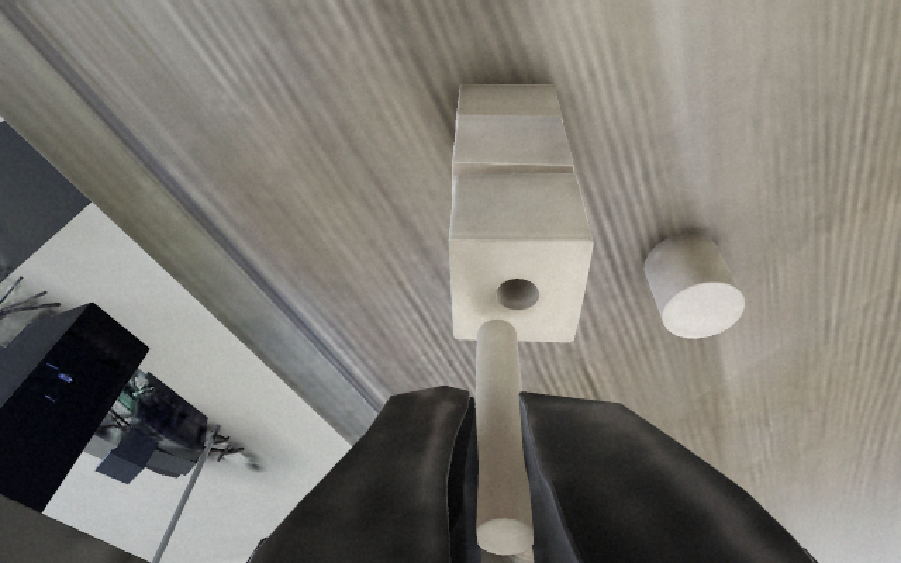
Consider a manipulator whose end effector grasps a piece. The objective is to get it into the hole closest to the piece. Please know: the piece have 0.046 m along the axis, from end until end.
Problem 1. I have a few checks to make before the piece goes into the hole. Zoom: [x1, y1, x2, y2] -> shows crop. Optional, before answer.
[370, 250, 610, 490]
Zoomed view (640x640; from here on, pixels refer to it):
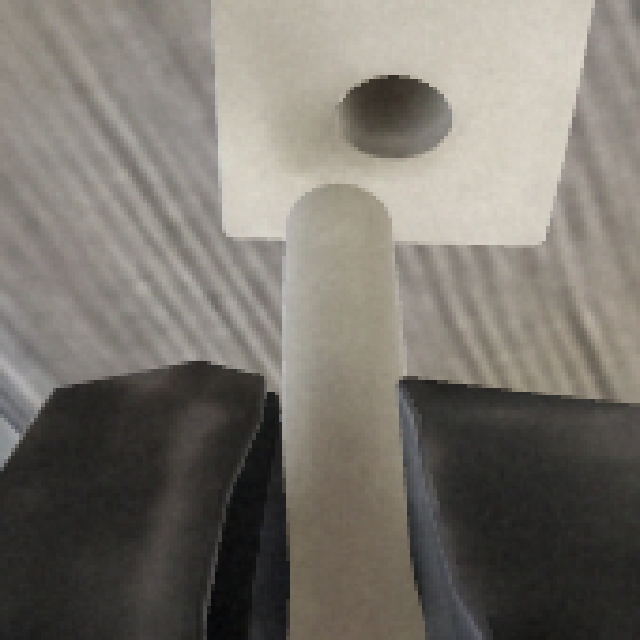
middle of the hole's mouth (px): [394, 119]
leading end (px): [338, 224]
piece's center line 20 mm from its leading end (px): [345, 400]
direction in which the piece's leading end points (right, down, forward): [0.06, -0.51, 0.86]
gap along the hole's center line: 6.6 mm
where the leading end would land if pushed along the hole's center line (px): [337, 165]
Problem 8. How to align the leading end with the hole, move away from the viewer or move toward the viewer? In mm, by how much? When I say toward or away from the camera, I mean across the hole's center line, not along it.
5.2 mm toward
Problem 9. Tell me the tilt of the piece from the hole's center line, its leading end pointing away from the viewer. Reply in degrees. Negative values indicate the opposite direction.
+11
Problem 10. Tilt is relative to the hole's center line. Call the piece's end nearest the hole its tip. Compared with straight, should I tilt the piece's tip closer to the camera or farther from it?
Closer to the camera.
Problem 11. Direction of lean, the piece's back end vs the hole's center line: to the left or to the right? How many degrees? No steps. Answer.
1° right
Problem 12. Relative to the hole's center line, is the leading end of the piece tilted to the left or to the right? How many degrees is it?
1° left
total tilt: 11°
